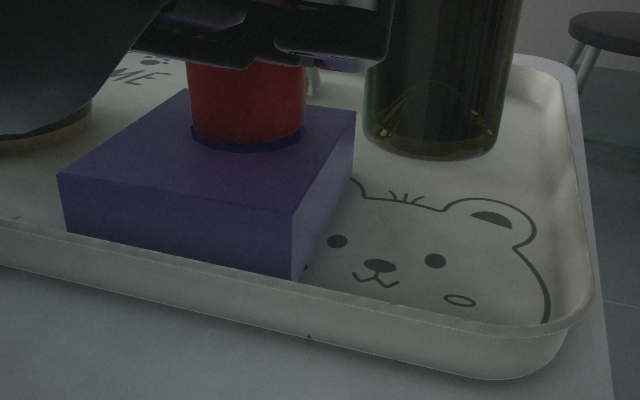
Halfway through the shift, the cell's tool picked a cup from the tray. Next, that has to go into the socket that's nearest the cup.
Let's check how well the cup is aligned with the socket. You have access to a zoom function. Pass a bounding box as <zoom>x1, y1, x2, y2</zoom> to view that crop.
<zoom>130, 0, 370, 240</zoom>
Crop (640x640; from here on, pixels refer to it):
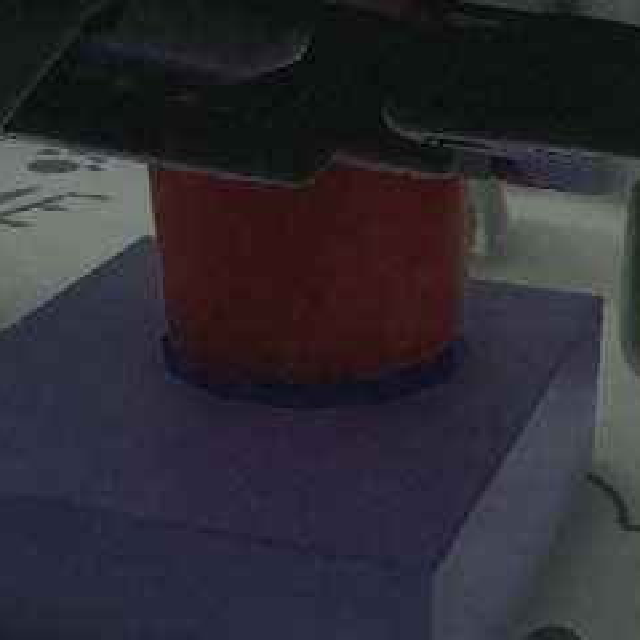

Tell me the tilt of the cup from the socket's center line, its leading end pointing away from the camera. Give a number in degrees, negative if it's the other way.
2

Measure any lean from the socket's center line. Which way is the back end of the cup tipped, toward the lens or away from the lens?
Toward the lens

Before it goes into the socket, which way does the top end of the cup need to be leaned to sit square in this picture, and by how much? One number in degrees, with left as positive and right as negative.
-2°

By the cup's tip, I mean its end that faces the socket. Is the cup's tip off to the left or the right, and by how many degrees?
The right, 2°

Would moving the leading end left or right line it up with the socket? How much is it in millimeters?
0 mm

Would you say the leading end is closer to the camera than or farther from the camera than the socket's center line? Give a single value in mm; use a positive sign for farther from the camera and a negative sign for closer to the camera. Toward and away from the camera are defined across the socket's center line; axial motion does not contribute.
2

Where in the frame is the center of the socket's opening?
[316, 344]

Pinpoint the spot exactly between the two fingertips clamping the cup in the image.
[332, 86]

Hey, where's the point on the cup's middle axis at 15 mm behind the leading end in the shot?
[311, 220]

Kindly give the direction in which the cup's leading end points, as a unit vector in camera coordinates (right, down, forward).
[-0.01, 0.85, 0.53]

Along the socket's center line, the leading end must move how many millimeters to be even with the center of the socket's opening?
4 mm

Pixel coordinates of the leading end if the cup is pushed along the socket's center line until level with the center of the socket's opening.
[317, 339]

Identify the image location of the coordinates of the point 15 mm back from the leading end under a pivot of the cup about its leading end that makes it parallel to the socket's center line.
[315, 219]
